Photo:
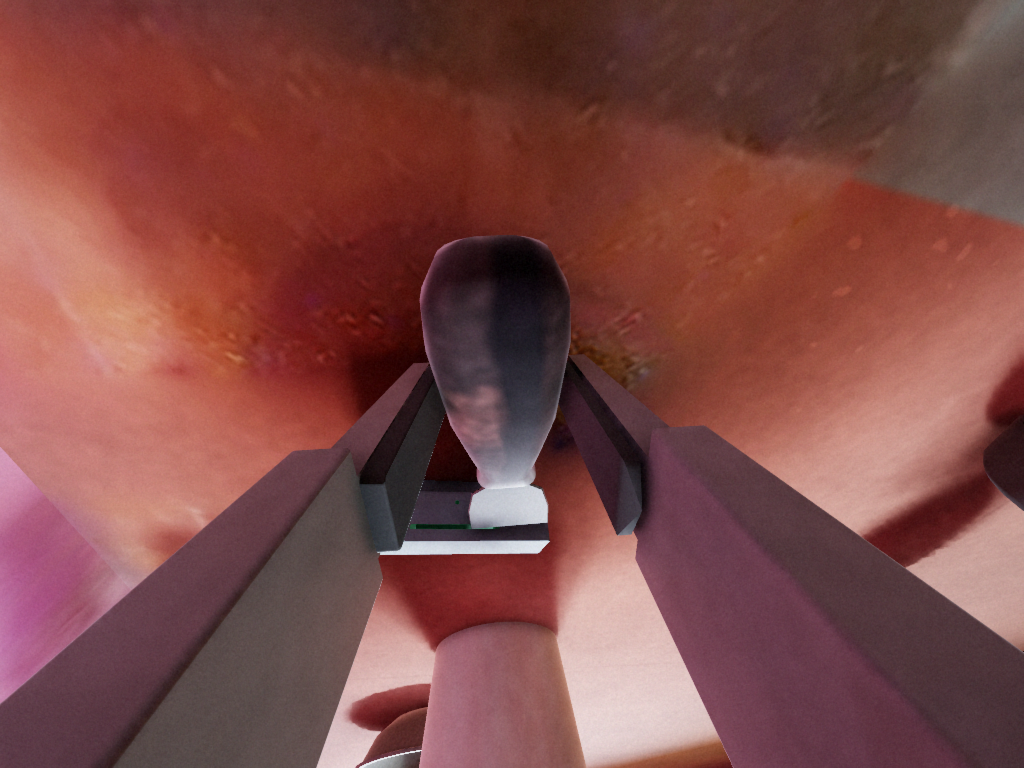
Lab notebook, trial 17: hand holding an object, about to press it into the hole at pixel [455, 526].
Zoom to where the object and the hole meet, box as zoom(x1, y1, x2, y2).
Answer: zoom(370, 270, 700, 600)
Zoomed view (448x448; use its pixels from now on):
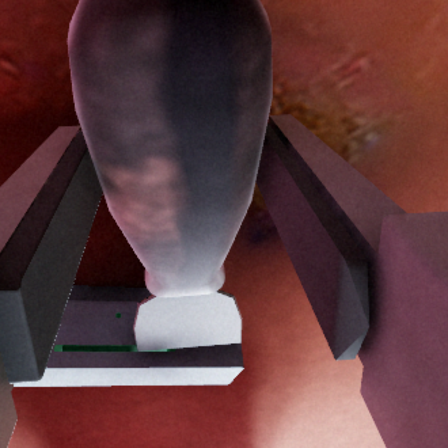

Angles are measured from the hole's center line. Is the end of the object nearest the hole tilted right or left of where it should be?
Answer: right

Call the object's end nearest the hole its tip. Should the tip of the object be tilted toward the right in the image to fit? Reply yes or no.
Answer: no

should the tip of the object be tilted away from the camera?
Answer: no

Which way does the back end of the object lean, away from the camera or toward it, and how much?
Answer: Toward the camera, 9 degrees.

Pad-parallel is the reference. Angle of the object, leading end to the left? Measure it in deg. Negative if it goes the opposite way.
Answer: 0

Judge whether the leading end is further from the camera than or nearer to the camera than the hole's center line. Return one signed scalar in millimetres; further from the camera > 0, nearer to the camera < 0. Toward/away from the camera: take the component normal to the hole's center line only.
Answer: 11.0

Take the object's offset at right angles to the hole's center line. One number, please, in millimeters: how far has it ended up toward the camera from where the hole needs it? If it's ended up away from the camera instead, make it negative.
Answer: -11.0 mm

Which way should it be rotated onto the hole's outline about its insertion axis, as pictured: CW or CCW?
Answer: CW

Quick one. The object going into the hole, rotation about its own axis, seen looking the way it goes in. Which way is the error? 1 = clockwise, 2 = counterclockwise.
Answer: 2

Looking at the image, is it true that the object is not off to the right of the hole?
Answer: No
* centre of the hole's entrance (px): [116, 348]
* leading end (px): [189, 346]
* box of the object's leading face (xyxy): [136, 341, 241, 350]
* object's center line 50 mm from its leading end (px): [187, 315]
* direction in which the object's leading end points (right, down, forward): [0.01, 0.59, 0.81]
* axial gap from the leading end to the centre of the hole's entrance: 7.2 mm
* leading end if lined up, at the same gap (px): [117, 343]
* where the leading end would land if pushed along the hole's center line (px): [186, 350]
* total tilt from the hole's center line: 12 degrees
